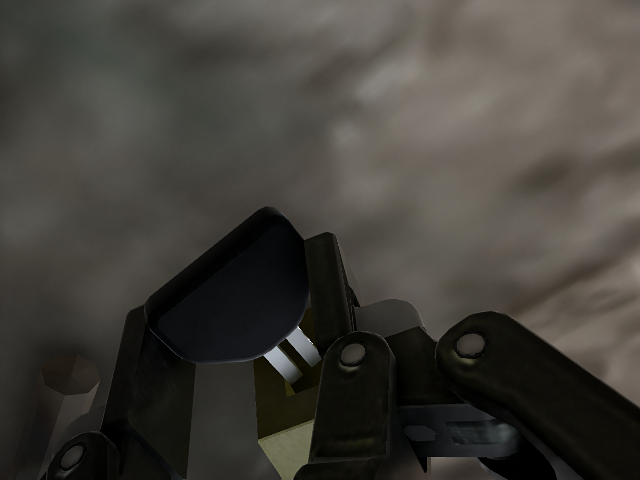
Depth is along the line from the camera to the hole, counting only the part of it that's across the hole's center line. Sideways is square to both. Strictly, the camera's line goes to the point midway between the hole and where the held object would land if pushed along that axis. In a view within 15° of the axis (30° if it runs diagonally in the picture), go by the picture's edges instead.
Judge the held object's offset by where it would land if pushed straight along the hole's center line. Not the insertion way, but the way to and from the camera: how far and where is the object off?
1.9 mm too far from the camera
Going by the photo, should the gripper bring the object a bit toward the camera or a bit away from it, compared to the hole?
A bit toward the camera, 1.9 mm.
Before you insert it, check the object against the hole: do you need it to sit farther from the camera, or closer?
Closer
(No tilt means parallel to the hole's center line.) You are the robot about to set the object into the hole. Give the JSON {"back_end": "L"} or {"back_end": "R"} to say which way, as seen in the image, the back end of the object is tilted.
{"back_end": "L"}
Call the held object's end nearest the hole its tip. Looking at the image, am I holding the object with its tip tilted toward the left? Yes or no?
No
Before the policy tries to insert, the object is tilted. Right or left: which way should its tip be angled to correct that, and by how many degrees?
Left, 11 degrees
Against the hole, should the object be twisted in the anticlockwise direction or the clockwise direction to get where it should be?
clockwise
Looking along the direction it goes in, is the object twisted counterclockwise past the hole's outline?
Yes.
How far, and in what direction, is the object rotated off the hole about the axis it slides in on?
17 degrees counterclockwise
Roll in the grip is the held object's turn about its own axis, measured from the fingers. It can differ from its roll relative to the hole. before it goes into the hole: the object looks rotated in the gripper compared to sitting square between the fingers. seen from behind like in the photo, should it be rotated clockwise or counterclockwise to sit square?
clockwise
